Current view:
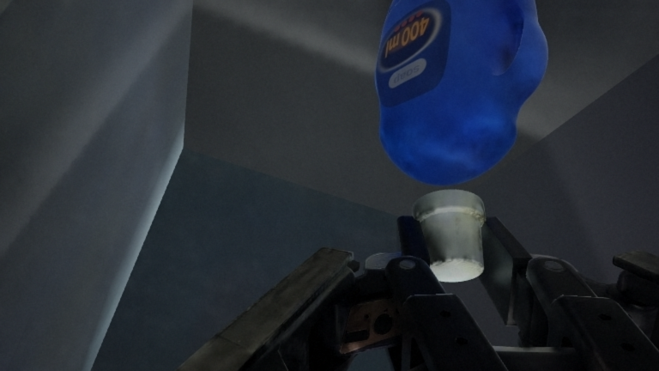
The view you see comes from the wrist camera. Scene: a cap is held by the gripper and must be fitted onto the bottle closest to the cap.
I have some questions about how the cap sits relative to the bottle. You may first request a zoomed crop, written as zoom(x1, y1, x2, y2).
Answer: zoom(390, 160, 550, 320)
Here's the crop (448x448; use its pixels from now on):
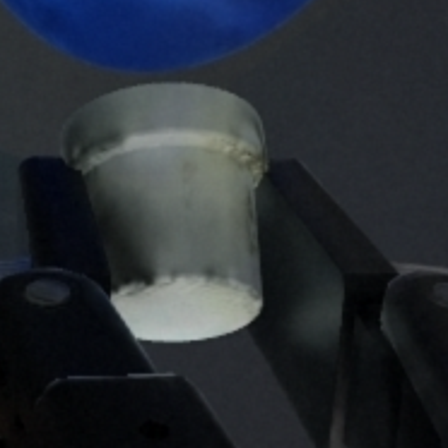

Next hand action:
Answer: Swing the cap's tail end 7° left, pivoting on its leading end. Then guide it straight on.

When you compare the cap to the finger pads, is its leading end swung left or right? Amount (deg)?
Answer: 1° right
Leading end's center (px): (158, 134)
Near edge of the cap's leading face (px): (160, 80)
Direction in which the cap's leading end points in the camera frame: [0.05, -0.83, 0.55]
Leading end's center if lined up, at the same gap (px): (160, 133)
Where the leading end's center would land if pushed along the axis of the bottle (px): (161, 46)
